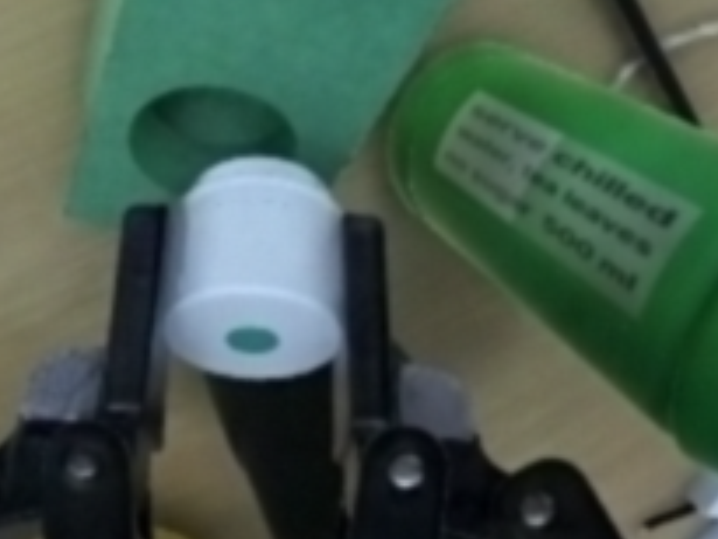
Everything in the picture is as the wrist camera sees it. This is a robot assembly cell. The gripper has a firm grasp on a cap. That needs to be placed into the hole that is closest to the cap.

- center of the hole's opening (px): (212, 149)
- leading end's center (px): (260, 203)
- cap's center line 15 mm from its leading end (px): (256, 271)
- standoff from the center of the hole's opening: 14.4 mm
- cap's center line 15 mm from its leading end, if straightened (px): (256, 271)
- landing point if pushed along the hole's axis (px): (263, 146)

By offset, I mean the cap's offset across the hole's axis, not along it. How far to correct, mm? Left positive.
9.9 mm

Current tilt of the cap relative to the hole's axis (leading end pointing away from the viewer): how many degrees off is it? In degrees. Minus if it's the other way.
0

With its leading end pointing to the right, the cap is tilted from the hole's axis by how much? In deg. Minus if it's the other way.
0
